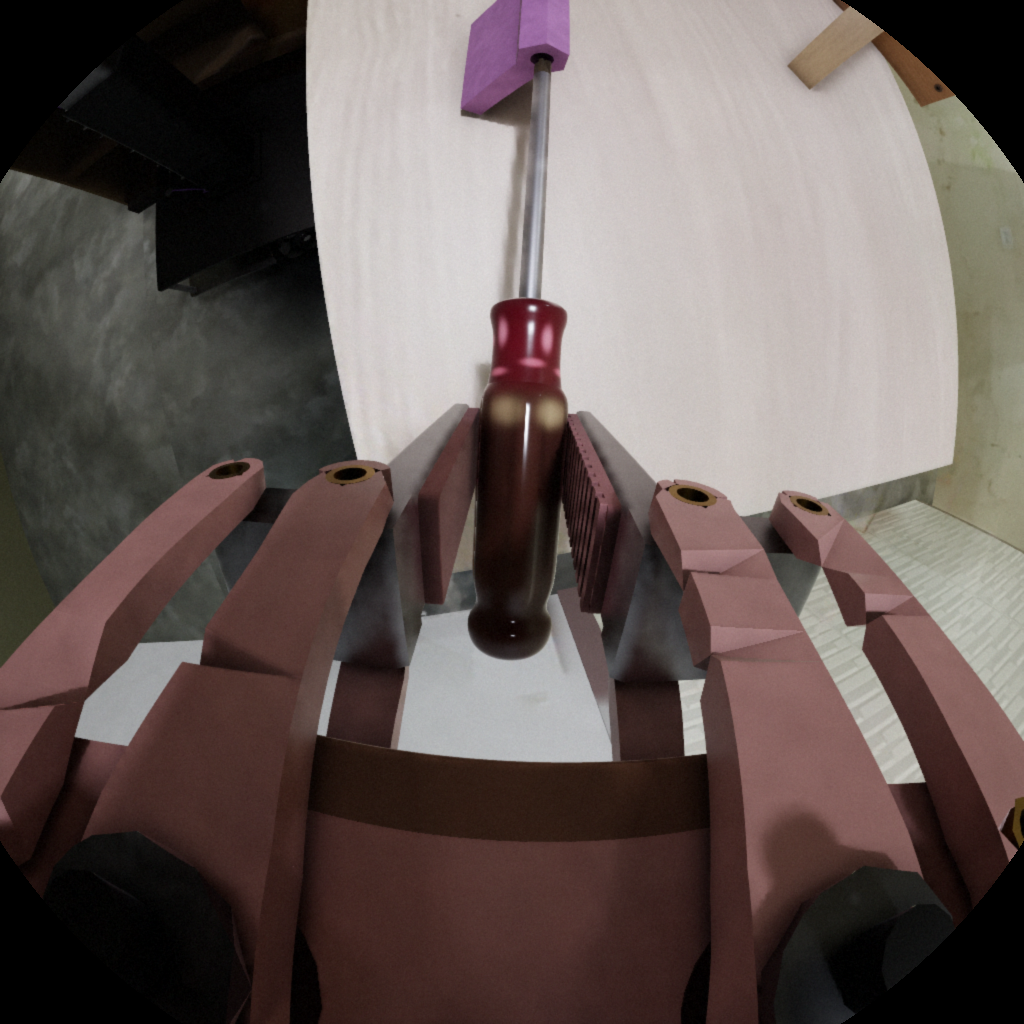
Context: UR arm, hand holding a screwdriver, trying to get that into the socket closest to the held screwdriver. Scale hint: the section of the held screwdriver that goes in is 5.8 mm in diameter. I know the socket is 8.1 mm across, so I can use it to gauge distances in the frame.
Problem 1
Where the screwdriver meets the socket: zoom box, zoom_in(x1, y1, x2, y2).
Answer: zoom_in(500, 20, 600, 120)
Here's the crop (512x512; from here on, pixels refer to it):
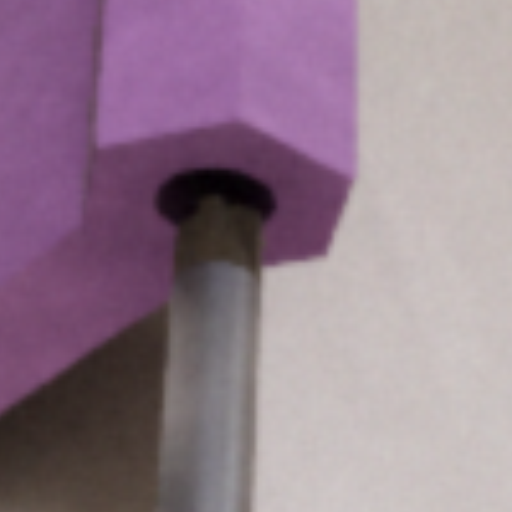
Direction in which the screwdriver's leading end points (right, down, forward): [0.06, -0.99, -0.16]
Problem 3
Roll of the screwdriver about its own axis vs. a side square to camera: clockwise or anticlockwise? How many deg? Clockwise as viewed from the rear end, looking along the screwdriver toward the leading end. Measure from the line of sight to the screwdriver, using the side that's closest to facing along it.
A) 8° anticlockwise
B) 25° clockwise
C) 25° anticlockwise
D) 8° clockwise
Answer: B
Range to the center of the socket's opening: 17.6 cm
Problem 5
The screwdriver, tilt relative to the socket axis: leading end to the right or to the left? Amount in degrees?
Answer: 0°
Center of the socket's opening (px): x=215, y=202
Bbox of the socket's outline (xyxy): [154, 168, 276, 235]
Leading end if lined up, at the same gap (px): x=214, y=211
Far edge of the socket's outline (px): x=214, y=236
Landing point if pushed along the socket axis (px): x=221, y=204
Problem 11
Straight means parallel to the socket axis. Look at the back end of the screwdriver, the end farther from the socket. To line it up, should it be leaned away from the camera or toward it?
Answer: Away
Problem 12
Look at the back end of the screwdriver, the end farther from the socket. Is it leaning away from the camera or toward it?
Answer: Toward it
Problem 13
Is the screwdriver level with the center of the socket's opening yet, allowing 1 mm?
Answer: Yes
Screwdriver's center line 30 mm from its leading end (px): x=207, y=470
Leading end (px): x=220, y=212
